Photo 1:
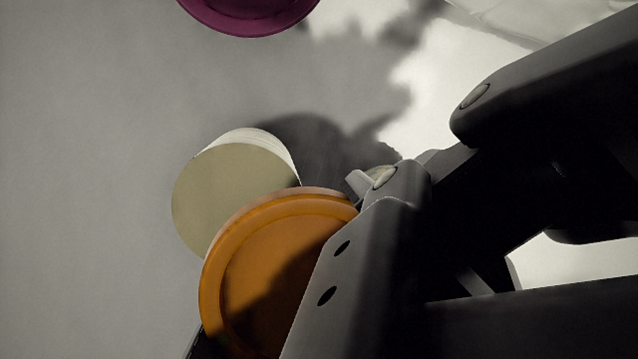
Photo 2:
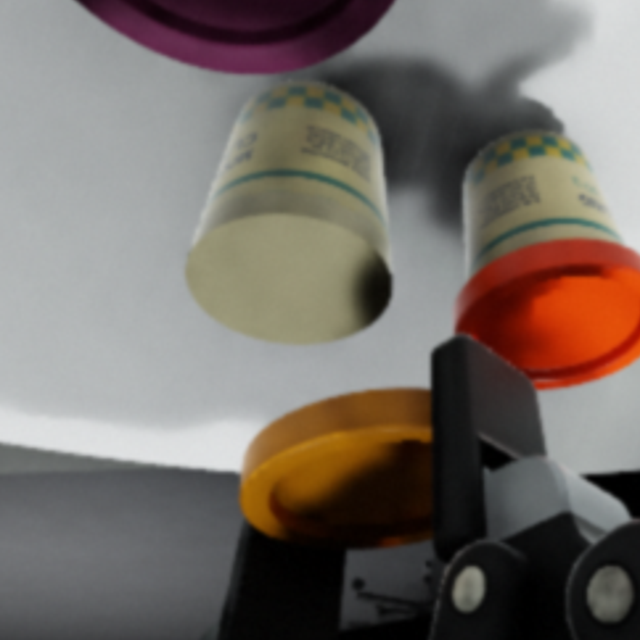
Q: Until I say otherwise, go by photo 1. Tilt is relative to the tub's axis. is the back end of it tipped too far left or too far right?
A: right
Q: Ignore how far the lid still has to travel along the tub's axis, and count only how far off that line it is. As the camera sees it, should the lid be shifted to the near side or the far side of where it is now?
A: the near side
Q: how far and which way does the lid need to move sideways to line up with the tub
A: 20 mm left
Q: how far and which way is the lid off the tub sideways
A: 20 mm right
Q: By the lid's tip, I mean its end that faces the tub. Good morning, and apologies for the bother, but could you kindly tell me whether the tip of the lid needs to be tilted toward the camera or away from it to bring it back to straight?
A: Toward
